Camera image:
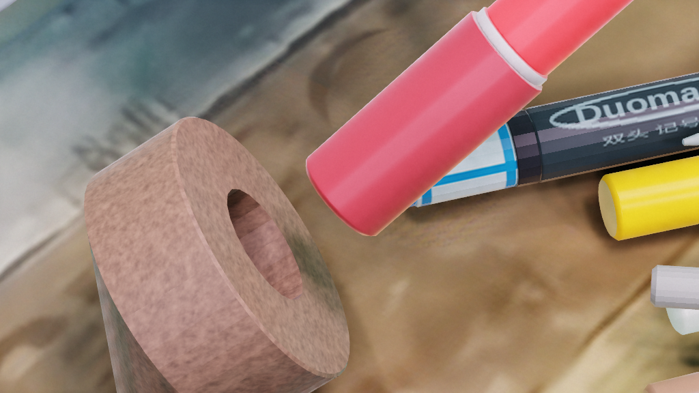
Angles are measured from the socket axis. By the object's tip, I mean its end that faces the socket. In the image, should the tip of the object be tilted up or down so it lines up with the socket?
up
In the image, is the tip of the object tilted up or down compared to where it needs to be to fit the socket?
down
